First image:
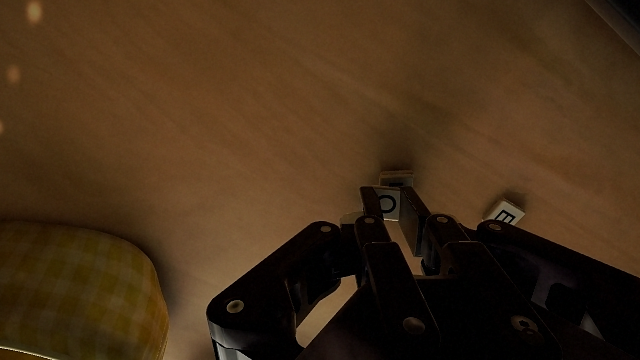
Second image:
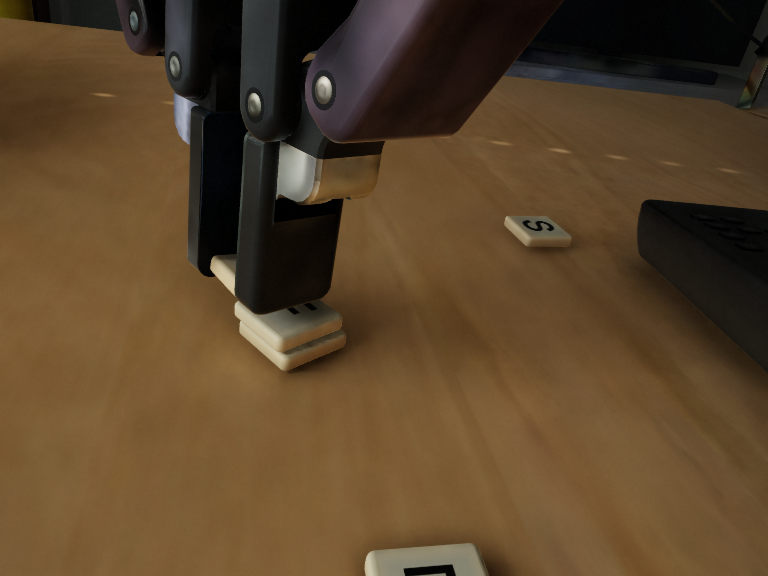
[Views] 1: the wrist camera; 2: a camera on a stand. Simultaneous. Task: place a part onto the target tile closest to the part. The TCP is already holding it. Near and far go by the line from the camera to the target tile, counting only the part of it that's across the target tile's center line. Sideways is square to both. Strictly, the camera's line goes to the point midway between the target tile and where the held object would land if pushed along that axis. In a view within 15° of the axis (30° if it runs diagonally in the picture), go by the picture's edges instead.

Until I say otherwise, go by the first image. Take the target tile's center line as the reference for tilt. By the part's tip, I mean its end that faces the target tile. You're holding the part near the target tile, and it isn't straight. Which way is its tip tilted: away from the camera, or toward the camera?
away
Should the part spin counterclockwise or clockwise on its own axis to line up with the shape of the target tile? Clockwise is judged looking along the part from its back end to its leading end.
Counterclockwise
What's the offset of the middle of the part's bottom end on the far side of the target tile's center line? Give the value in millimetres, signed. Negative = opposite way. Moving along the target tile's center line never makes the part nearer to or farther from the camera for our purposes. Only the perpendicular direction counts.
0.2
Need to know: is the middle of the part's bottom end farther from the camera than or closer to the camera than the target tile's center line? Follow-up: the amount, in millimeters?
Farther, 0.2 mm
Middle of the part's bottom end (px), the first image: (384, 201)
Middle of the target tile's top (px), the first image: (396, 191)
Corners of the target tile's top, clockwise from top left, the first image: (380, 177), (414, 175), (411, 205), (378, 207)
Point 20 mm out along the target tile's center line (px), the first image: (405, 209)
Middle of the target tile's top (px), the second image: (289, 308)
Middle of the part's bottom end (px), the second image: (258, 282)
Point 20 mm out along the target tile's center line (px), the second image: (295, 230)
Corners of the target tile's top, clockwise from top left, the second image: (231, 300), (297, 280), (345, 315), (279, 340)
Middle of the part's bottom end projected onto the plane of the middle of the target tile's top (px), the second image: (257, 297)
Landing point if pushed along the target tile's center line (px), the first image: (382, 198)
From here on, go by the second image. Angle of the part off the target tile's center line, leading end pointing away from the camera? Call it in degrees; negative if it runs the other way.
-7
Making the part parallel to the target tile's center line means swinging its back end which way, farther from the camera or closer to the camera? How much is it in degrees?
Closer, 7°
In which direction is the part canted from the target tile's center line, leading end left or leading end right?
Left
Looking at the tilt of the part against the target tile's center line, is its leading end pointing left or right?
Left
